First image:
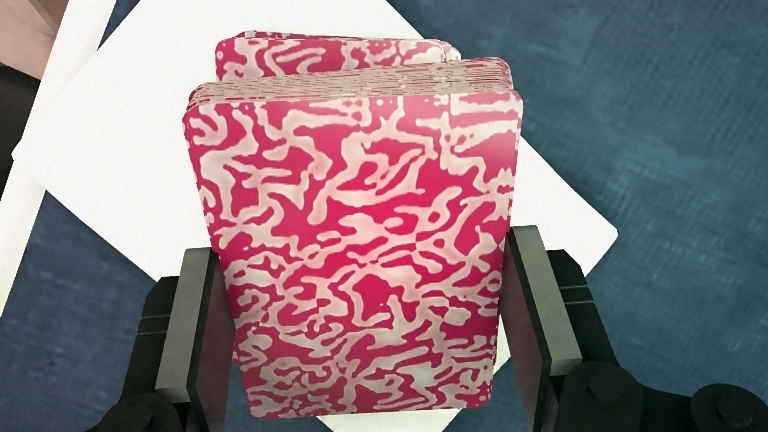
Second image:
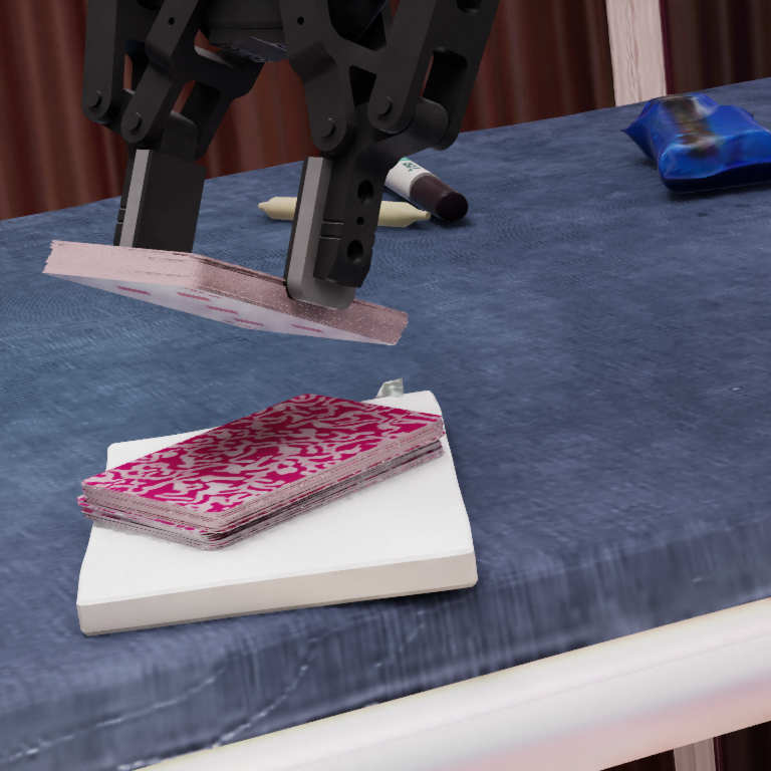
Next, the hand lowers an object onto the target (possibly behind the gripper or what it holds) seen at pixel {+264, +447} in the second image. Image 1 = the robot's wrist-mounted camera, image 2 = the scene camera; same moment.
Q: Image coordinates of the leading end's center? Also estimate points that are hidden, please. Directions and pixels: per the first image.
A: (367, 249)

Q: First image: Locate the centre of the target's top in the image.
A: (330, 210)

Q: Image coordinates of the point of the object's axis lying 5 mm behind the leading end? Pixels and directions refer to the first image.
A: (367, 265)

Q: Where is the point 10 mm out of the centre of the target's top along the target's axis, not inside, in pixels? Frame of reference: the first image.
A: (329, 220)

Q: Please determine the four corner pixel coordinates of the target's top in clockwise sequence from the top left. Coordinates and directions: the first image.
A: (212, 37), (447, 41), (435, 364), (224, 364)

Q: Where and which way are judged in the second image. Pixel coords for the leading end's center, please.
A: (223, 311)

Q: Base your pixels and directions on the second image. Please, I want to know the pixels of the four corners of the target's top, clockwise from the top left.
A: (74, 479), (305, 392), (448, 415), (216, 510)

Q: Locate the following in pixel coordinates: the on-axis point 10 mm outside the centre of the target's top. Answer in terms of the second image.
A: (260, 412)

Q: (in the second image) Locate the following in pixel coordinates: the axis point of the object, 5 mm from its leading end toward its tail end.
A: (226, 293)

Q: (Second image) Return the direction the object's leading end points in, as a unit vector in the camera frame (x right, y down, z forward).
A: [-0.18, 0.98, -0.05]

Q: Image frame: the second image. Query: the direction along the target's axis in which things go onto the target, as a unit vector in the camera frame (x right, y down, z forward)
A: [0.11, 0.96, 0.27]

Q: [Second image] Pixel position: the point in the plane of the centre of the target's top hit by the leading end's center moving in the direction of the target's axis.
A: (241, 444)

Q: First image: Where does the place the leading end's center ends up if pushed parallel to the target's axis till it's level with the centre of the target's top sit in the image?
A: (363, 207)

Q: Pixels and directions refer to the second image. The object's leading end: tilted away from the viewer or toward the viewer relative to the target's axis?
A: Toward

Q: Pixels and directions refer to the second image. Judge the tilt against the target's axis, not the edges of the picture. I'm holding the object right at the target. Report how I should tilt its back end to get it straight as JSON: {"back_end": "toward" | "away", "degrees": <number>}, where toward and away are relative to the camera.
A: {"back_end": "toward", "degrees": 18}

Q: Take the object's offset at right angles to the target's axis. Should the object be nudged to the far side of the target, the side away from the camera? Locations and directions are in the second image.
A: No

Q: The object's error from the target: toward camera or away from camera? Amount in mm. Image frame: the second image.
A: Away from camera, 6.0 mm.

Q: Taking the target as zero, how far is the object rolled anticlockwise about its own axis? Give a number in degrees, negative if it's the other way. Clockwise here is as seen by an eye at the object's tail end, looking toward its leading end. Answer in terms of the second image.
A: 6
